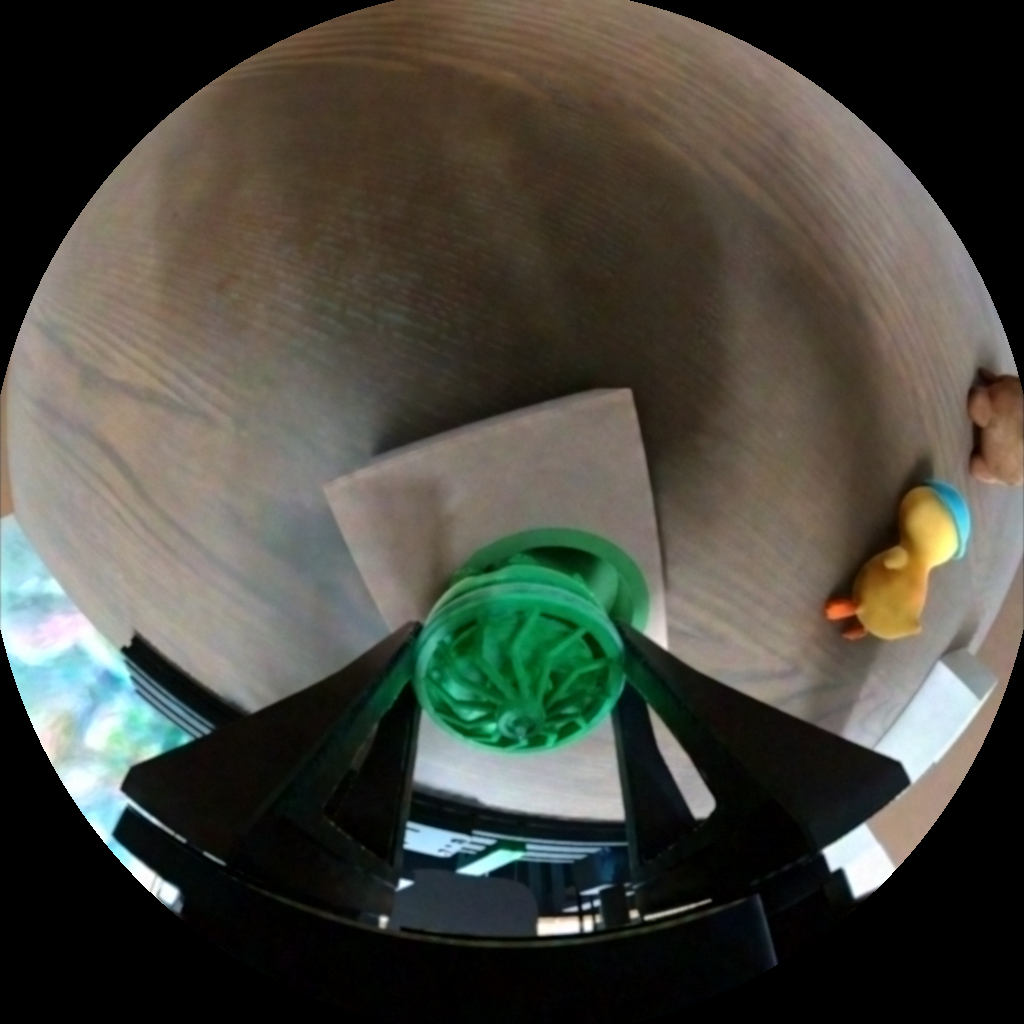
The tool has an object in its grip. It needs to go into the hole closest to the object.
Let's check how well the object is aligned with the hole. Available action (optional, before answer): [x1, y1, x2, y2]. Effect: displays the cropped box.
[330, 430, 730, 830]
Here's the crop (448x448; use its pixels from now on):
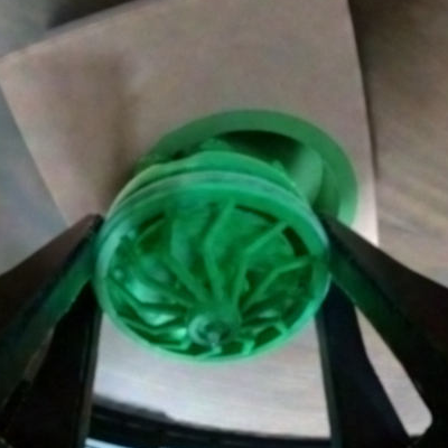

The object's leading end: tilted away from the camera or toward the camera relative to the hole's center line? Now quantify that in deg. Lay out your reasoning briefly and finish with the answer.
If it were straight, the object would be seen about 39° from end-on
It's seen about 33° from end-on
Its back end leans 39 - 33 = 6° toward the camera, so its leading end points away from the camera
Answer: Away, 6 degrees

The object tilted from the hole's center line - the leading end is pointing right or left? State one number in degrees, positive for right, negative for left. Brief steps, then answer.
Leading end at (209, 229)
30 mm back along its center line: (212, 311)
If it were straight, that would be at (211, 321)
The difference has a component of 1.8 px right
At about 5.19 px/mm, that's 1.8 / 5.19 = 0.3 mm
Its back end leans asin(0.3 / 30) = 1° that way, so its leading end points left
Answer: -1
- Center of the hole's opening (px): (243, 218)
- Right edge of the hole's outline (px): (340, 206)
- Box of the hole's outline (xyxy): [145, 129, 339, 286]
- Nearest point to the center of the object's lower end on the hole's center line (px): (245, 227)
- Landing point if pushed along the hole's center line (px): (208, 221)
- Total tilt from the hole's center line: 6 degrees
